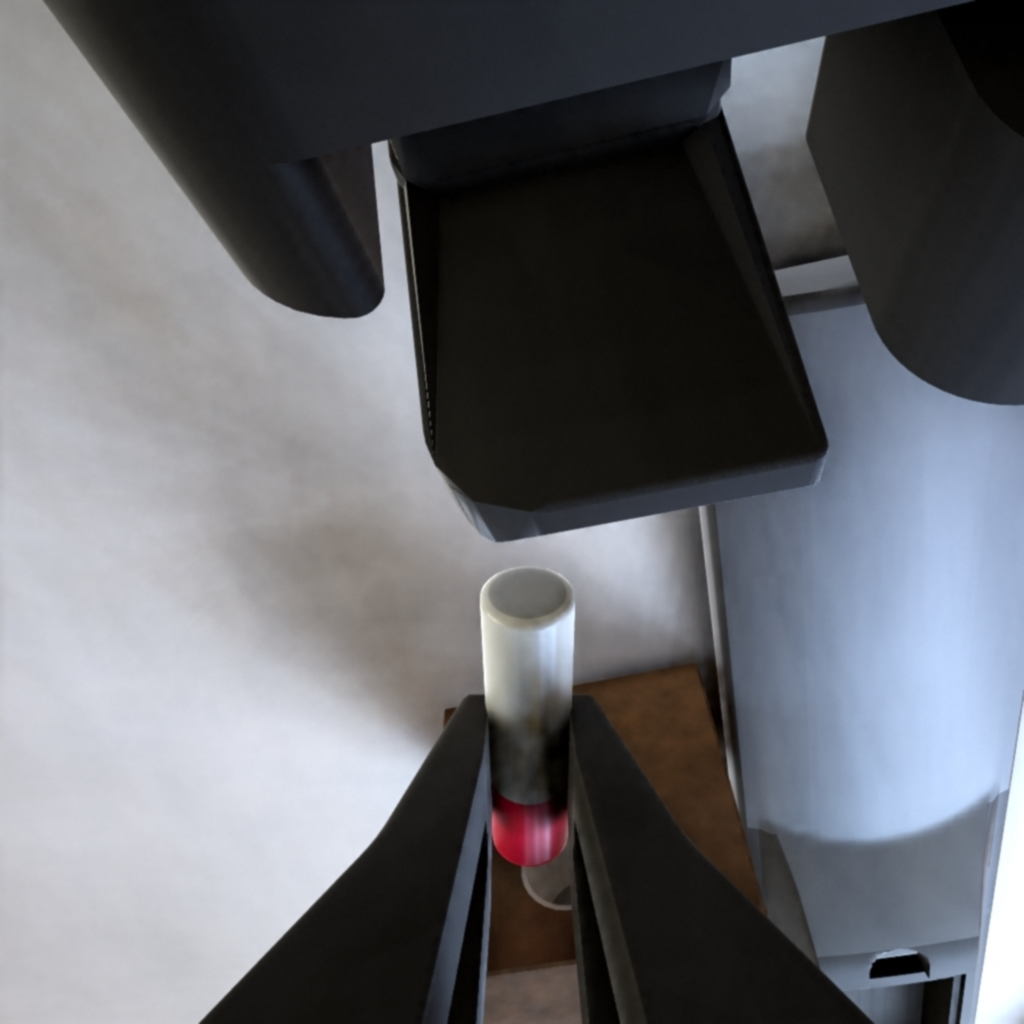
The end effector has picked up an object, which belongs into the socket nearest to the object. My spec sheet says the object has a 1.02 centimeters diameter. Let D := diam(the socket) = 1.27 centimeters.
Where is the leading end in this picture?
(530, 839)
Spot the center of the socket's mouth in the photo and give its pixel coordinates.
(569, 863)
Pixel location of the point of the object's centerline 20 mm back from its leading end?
(529, 742)
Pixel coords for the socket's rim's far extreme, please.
(556, 828)
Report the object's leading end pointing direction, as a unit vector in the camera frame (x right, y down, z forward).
[0.02, 0.82, 0.56]
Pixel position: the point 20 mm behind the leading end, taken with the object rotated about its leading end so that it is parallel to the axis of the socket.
(492, 738)
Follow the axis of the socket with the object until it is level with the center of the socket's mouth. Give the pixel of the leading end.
(540, 868)
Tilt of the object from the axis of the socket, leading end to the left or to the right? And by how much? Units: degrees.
11.8° left
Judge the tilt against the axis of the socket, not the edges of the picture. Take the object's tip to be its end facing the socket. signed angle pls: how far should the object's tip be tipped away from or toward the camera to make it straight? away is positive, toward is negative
-7.0°
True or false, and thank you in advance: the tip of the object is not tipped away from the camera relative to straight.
False
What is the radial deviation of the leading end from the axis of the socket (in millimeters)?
4.2
